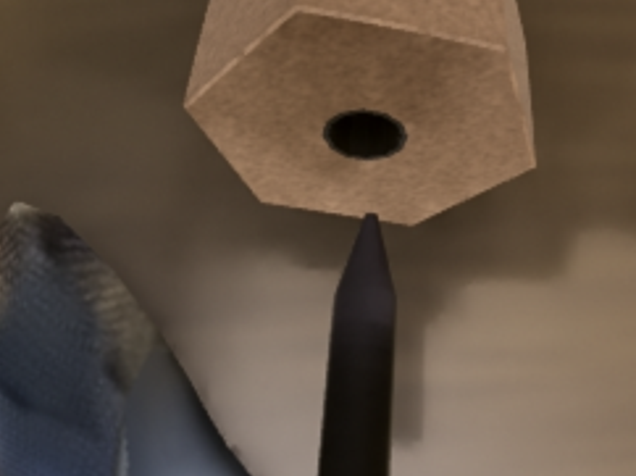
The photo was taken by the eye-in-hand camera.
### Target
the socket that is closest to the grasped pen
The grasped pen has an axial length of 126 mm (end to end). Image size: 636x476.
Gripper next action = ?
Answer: Swing the grasped pen's tail end 7.5° nearer to the camera, pivoting on its leading end. Shift the grasped pen 1.7 mm to the left. Then push it straight in.
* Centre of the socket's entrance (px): [365, 136]
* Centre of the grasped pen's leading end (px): [371, 215]
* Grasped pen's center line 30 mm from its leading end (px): [356, 424]
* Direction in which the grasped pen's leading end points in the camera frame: [0.07, -0.97, 0.24]
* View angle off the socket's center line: 52.7°
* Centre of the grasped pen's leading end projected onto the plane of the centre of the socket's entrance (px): [376, 137]
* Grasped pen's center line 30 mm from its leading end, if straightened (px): [358, 417]
